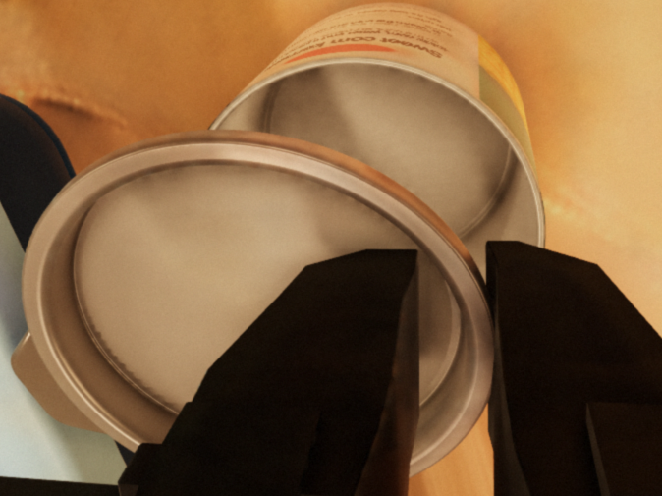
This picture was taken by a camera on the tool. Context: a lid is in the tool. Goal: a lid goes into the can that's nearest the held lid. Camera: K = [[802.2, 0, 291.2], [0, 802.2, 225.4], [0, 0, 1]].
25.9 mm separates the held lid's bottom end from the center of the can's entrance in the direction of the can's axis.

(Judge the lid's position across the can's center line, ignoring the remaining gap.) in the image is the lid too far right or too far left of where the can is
too far left

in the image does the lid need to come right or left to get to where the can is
right

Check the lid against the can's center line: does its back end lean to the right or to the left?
Right

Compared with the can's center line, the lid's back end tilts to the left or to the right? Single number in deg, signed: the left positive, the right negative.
-5

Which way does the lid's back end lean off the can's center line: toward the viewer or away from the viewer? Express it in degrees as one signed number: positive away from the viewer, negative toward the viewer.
10

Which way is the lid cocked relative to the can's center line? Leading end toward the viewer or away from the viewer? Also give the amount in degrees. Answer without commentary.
Toward, 10°
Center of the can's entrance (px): (356, 237)
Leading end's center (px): (263, 305)
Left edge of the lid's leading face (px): (75, 241)
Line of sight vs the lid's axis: 43°
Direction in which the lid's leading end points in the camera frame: [0.18, -0.57, 0.80]
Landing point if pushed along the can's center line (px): (300, 229)
